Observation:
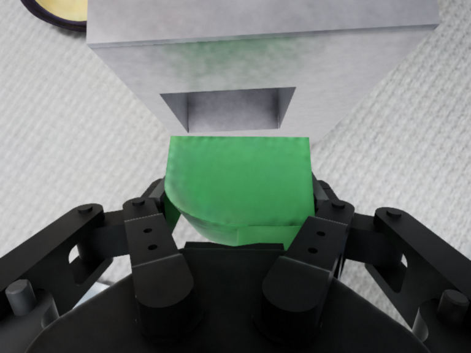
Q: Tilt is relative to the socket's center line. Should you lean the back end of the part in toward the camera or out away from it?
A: away
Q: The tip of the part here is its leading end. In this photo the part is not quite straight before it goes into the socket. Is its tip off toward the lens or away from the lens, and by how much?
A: Away from the lens, 14°
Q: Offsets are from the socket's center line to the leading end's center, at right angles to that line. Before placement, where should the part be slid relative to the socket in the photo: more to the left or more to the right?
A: It should be slid more to the left.
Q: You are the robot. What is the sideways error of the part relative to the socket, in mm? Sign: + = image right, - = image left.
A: +4.3 mm
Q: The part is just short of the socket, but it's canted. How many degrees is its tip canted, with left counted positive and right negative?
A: -4°
